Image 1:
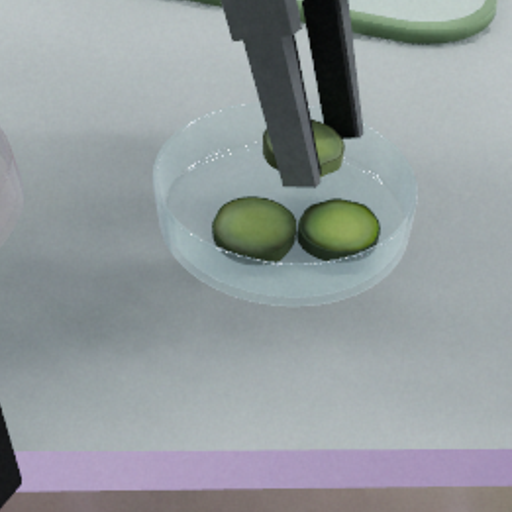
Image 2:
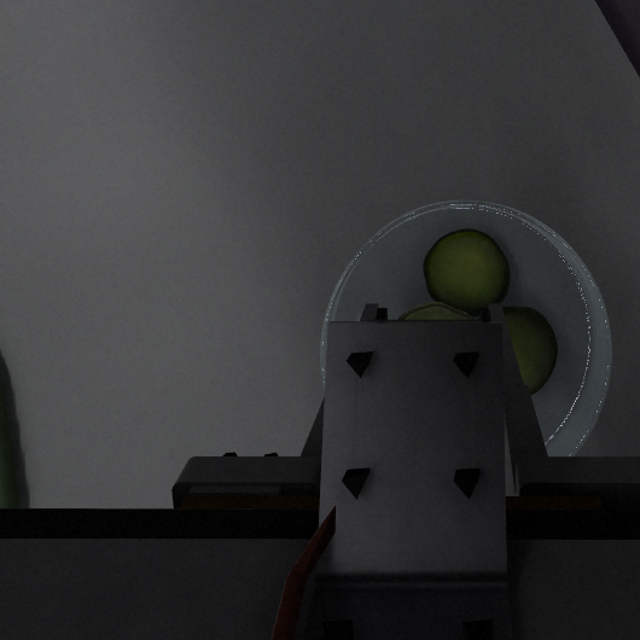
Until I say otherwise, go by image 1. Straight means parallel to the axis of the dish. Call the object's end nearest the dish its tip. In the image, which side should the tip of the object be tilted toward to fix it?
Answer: Right
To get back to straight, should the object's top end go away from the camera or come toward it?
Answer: Toward
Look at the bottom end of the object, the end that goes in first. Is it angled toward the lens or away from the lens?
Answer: toward
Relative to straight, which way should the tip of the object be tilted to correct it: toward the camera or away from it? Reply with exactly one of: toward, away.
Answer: away
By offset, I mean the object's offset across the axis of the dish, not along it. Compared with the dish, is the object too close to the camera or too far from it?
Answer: Too far
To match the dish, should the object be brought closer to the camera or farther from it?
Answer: Closer
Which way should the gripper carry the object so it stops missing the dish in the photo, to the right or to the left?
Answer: It should carry it to the left.
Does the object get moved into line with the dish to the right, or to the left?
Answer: left
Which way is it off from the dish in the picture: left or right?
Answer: Right
